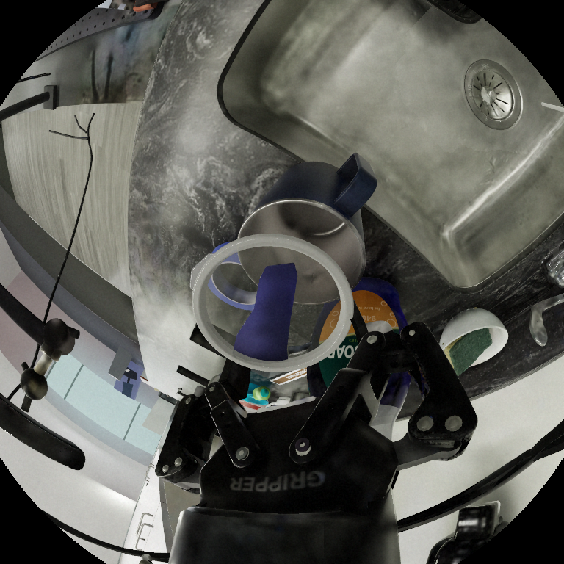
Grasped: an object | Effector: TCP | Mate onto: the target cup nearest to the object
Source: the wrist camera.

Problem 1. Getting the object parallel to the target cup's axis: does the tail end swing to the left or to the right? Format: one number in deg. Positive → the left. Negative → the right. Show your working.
Leading end at (270, 314)
10 mm back along its center line: (268, 324)
If it were straight, that would be at (265, 328)
The difference has a component of 2.0 px to the right
At about 1.8 px/mm, that's 2.0 / 1.8 = 1.1 mm
Its tail end leans asin(1.1 / 10) = 6° that way, so its leading end points to the left
So: 6

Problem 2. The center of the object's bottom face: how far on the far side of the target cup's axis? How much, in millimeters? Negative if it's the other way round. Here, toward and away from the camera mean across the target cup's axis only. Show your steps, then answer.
Leading end at (270, 314), target cup at (298, 261)
Gap along the axis ≈ 39.1 mm
Pushed straight on, it lands at (285, 270)
Its miss has a component of 12.5 px further from the camera
Scale that way ≈ 1.09 px/mm
Offset = 12.5 / 1.09 = 11.5 mm
So: 11.5

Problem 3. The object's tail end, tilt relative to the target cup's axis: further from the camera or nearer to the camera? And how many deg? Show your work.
Leading end at (270, 314)
10 mm back along its center line: (268, 324)
If it were straight, that would be at (265, 328)
The difference has a component of 3.2 px nearer to the camera
At about 0.94 px/mm, that's 3.2 / 0.94 = 3.4 mm
Its tail end leans asin(3.4 / 10) = 20° that way, so its leading end points further from the camera
So: Nearer, 20 deg

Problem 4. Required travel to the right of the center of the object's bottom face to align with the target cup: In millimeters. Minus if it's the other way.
6.8

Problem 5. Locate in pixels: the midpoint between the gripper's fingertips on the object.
(294, 326)

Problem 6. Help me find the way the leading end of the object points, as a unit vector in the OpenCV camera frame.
[0.05, -0.46, 0.89]

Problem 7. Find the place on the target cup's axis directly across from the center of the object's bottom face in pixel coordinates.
(285, 306)
